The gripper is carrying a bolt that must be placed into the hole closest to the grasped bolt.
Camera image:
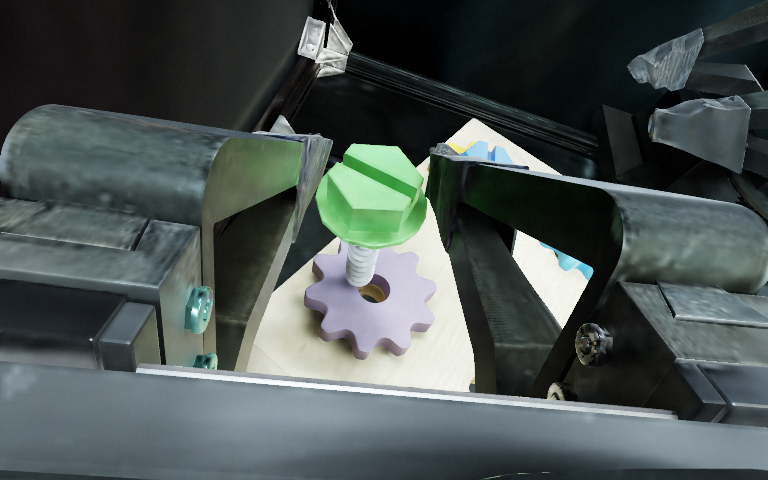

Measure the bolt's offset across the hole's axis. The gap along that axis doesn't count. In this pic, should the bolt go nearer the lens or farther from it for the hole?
Nearer
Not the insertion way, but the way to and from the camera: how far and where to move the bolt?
1 mm closer to the camera
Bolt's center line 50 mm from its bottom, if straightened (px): (389, 192)
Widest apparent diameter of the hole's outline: 33 px
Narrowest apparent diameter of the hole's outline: 28 px
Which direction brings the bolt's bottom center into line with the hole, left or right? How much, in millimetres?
Right, 8 mm
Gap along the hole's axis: 3 mm
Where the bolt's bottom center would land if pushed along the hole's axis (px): (357, 278)
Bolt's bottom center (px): (358, 275)
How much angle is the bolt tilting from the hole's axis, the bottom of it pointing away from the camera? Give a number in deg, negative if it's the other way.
5.0
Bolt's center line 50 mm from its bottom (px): (372, 197)
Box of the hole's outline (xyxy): [358, 273, 390, 302]
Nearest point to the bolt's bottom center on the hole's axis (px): (375, 284)
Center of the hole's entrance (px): (374, 287)
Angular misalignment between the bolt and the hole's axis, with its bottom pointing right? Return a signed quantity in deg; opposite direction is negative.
4.3
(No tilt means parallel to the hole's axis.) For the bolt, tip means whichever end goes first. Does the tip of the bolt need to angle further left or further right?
Further left
